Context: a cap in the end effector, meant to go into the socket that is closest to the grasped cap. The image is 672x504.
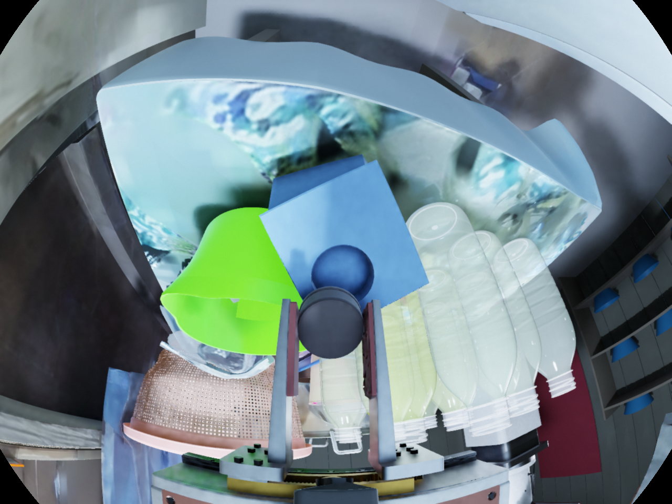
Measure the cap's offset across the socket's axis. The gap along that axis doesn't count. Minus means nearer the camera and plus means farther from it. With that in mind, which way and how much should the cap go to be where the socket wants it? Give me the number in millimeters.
-17.4 mm
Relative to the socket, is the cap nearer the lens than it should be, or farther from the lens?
Farther
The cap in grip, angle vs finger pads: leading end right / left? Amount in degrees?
0°
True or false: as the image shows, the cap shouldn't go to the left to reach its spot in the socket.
True
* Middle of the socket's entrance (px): (343, 276)
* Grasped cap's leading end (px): (330, 315)
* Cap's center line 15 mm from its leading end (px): (330, 327)
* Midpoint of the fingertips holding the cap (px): (330, 308)
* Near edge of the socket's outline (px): (333, 246)
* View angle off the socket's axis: 15°
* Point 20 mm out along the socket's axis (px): (348, 286)
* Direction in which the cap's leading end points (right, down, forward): [-0.04, -0.14, 0.99]
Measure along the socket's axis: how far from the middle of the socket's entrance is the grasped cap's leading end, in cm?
Can't tell exactly when looking along the axis: roughly 0.00 to 1.00 cm. A look from the side would help.
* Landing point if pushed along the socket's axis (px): (329, 312)
